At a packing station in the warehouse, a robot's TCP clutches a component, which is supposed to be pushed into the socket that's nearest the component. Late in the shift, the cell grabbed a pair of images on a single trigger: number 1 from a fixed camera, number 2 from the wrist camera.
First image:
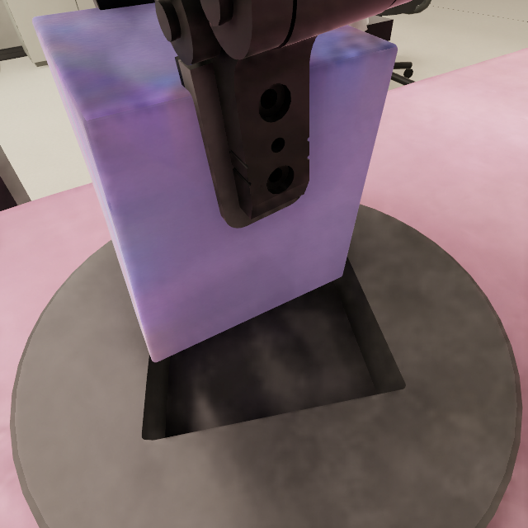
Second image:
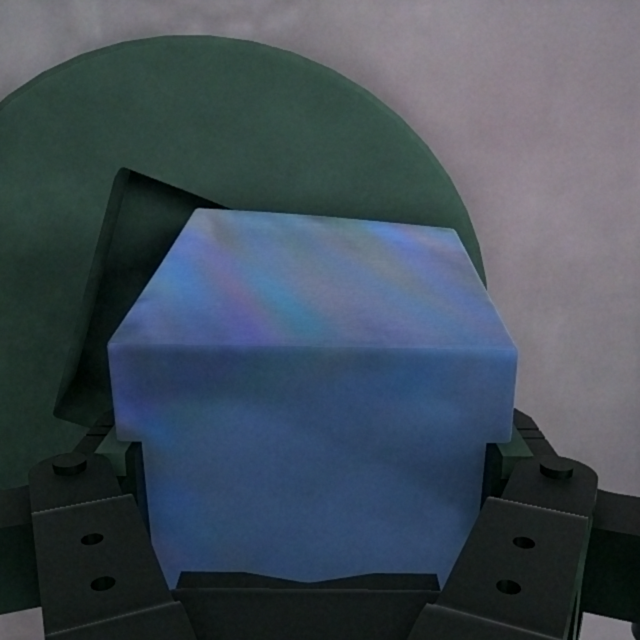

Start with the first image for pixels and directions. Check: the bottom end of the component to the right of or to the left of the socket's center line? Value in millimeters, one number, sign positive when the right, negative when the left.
-12.5

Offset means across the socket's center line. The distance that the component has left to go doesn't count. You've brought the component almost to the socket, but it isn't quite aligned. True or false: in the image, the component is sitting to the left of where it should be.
True

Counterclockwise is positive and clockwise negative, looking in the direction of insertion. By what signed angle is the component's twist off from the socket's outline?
+19°

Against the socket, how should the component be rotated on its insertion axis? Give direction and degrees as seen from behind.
Clockwise 19°

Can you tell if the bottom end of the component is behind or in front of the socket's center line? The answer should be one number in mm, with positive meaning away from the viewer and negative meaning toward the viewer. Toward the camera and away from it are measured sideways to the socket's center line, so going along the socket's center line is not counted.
29.0

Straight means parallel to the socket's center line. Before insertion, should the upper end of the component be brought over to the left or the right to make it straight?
left

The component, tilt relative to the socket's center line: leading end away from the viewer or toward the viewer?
Away

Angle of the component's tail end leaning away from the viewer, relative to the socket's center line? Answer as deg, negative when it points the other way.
-3
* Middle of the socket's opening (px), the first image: (261,315)
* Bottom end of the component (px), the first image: (219,254)
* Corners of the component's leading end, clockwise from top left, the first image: (106,230), (260,182), (348,281), (153,365)
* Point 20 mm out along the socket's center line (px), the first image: (258,274)
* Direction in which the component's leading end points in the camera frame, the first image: [0.00, 0.68, 0.73]
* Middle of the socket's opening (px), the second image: (207,340)
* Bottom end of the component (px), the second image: (321,343)
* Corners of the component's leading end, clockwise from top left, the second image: (194,207), (463,221), (433,462), (197,450)
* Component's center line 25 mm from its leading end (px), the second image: (321,383)
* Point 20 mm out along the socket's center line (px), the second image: (200,371)
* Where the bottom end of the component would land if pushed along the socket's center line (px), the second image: (320,337)
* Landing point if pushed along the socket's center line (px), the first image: (220,262)
